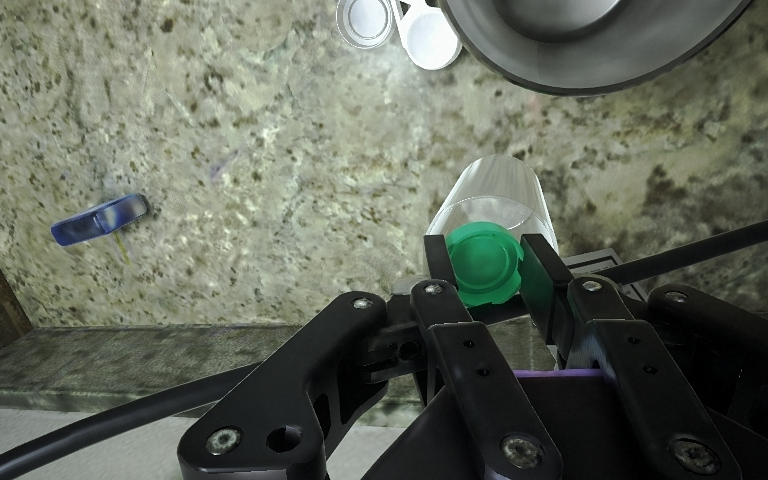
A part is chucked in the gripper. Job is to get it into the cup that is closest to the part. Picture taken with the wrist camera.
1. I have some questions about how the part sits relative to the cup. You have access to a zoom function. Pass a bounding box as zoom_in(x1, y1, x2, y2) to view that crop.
zoom_in(360, 50, 670, 360)
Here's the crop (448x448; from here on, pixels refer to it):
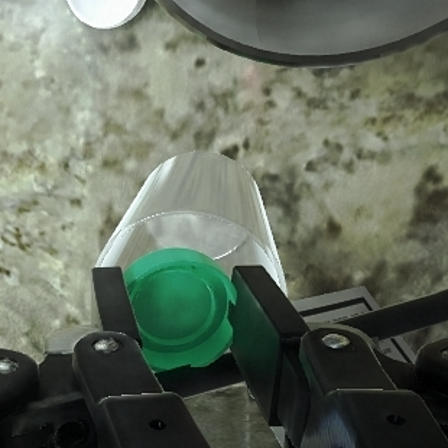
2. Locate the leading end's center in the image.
(171, 302)
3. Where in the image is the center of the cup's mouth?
(185, 300)
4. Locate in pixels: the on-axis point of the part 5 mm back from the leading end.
(174, 311)
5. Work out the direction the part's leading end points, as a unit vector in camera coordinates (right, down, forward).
[0.01, -0.38, 0.92]
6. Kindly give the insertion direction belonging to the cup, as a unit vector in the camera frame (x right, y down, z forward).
[0.26, -0.42, 0.87]
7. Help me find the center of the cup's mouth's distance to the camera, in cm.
19.4 cm
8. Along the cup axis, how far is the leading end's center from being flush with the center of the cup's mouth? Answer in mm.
16.3 mm
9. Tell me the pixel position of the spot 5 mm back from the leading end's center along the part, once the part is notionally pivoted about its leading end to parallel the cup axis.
(169, 312)
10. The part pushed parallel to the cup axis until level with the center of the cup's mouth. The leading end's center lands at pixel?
(176, 275)
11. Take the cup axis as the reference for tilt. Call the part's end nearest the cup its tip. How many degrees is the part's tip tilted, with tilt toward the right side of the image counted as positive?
-14°
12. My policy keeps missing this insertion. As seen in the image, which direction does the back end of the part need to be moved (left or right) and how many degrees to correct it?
Left, 14 degrees
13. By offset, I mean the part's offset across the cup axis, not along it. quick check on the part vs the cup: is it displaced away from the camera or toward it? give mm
toward the camera, 7.2 mm
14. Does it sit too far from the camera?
No.
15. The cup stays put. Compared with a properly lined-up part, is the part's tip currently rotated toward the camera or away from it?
The tip is rotated 4° away from the camera.
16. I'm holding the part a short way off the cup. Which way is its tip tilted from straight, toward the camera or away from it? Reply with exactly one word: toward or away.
away
